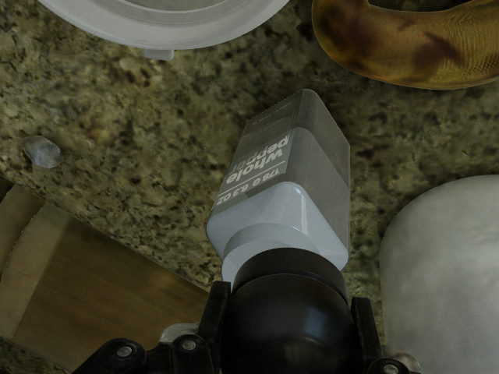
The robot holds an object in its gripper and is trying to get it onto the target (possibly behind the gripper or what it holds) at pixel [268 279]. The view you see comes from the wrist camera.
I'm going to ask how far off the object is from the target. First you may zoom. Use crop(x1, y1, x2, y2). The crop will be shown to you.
crop(160, 134, 400, 374)
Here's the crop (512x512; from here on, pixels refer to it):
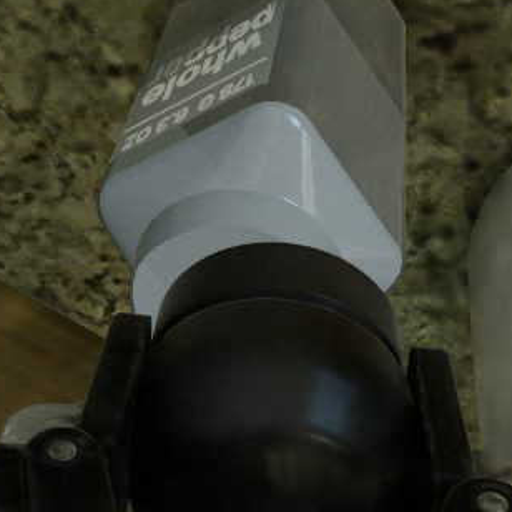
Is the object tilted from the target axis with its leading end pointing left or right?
left
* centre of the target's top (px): (232, 310)
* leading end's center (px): (276, 336)
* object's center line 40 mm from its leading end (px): (268, 509)
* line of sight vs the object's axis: 44 deg
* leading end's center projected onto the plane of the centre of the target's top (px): (278, 320)
